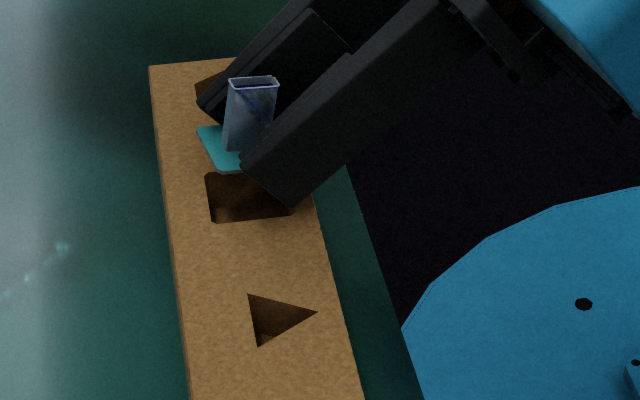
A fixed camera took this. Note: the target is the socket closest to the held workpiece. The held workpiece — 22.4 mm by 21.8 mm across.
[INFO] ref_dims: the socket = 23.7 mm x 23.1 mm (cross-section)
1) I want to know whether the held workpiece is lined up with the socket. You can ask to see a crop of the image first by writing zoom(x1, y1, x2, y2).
zoom(160, 70, 370, 280)
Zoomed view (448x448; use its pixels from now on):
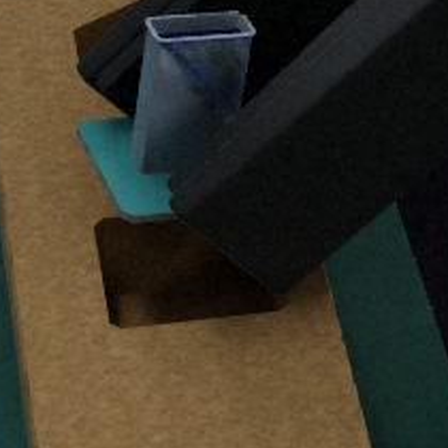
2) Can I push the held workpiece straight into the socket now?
No. Swing the held workpiece's upper end 9° left and 4° toward the camera, pivoting on its lower end. Turn it 11° clockwise, as seen from its upper end. Move the held workpiece 0.9 mm right and 3.1 mm toward the camera. Then guide it straight in.
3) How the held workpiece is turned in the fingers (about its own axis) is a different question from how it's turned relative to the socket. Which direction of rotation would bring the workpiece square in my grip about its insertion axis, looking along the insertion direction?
Counterclockwise
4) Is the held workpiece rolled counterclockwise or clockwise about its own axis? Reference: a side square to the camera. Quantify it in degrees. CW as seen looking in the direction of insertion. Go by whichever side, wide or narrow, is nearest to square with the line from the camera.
counterclockwise, 23°
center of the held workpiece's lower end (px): (178, 176)
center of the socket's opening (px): (190, 263)
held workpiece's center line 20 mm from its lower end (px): (197, 47)
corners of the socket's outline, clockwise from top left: (92, 219), (265, 200), (291, 309), (110, 330)
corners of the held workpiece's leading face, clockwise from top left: (72, 137), (231, 124), (286, 216), (123, 232)
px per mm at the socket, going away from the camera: 4.8
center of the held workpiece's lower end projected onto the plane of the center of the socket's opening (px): (182, 249)
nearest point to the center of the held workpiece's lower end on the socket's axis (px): (186, 191)
